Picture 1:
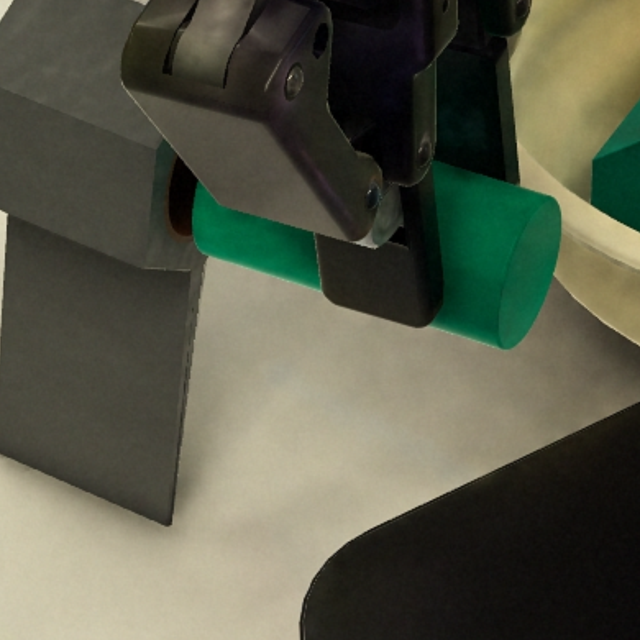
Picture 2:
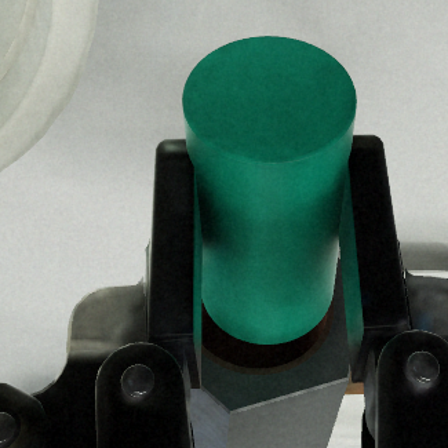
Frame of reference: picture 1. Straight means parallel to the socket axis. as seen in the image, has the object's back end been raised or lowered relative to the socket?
it's been raised.
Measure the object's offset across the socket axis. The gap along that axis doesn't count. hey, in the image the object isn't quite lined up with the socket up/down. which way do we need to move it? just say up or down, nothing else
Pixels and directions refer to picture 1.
up
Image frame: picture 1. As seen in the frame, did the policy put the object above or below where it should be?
Below
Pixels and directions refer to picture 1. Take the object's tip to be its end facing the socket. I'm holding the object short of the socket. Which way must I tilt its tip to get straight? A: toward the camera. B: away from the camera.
B
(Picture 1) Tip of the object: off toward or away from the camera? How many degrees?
Toward, 2°
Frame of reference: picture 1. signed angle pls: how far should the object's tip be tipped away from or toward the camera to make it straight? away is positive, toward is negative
+2°
